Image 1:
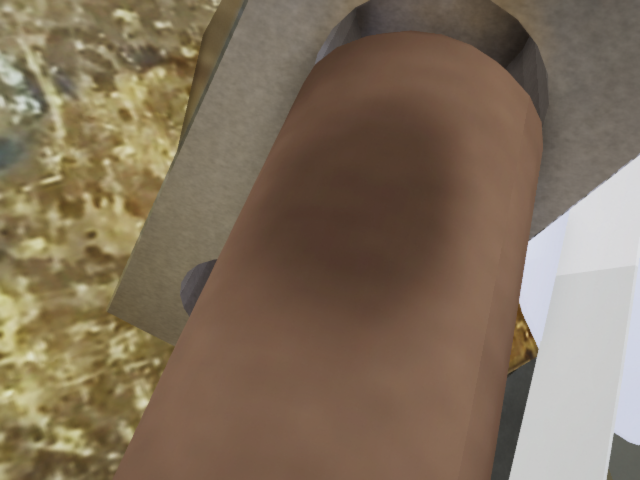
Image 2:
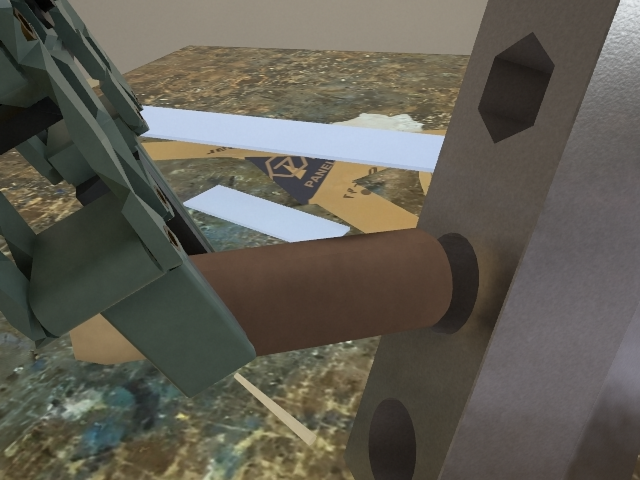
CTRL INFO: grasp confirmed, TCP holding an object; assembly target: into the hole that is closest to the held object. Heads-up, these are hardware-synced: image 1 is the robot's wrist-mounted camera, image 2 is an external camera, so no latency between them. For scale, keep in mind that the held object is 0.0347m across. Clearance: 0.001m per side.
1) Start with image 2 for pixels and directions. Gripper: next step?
Swing the object's rear end 14° up in the image and 3° towards the camera, pivoting on its leading end. Move the object 2.0 mm down in the image. Then push it straight in.
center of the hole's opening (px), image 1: [423, 105]
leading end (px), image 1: [419, 118]
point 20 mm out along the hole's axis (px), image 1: [407, 181]
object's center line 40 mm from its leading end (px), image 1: [340, 367]
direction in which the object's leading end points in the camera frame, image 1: [0.31, -0.81, 0.51]
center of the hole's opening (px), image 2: [446, 283]
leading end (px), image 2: [429, 275]
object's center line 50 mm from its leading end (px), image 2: [295, 295]
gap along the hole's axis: 7.1 mm
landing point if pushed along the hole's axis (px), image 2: [446, 278]
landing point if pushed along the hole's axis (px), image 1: [424, 94]
